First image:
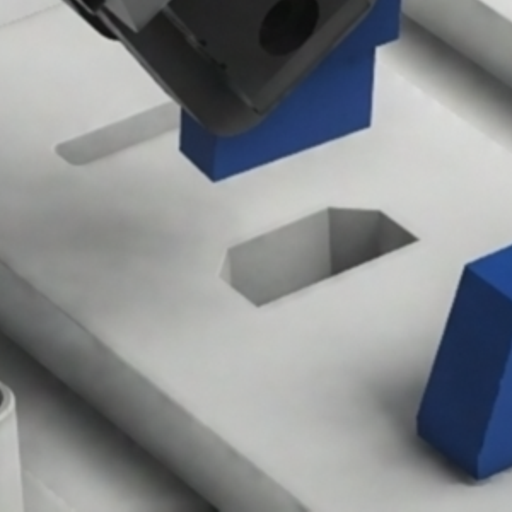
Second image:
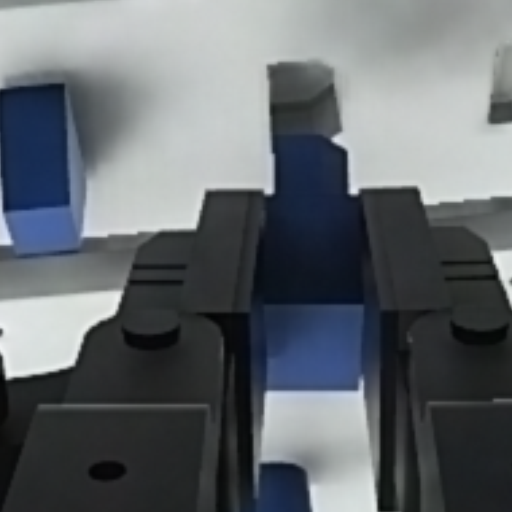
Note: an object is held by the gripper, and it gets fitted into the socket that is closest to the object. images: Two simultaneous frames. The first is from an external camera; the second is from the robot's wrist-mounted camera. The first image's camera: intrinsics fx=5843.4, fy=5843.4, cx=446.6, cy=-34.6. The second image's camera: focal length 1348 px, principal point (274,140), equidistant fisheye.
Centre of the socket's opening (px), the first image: (308,249)
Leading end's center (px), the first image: (265,129)
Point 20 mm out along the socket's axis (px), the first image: (300,71)
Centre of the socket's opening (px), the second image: (306,107)
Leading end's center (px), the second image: (310,177)
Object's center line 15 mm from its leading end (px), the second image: (311,276)
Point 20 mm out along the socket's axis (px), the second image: (324,223)
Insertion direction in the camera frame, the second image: [-0.10, -0.76, 0.64]
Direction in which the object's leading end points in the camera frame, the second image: [0.00, -0.79, 0.62]
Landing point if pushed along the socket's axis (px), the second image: (295,84)
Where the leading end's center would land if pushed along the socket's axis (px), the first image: (273,273)

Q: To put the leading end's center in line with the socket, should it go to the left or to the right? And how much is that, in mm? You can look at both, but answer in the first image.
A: 3.5 mm right

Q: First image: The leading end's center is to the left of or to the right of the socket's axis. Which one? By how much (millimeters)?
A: 3.5 mm left

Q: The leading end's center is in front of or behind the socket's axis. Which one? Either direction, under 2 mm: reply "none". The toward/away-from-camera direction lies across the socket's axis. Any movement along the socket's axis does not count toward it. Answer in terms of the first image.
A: In front

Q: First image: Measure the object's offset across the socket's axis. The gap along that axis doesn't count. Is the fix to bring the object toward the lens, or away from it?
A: Away from the lens, 4.0 mm.

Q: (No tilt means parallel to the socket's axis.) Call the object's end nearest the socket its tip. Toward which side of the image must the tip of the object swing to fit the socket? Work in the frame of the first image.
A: Right

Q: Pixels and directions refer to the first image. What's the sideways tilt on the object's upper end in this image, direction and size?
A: Right, 5°

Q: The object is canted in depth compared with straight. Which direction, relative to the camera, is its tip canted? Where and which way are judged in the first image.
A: Away from the camera

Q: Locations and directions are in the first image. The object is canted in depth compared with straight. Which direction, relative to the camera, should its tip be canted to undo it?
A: Toward the camera

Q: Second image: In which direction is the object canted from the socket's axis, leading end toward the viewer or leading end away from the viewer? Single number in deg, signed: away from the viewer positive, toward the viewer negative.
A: -1
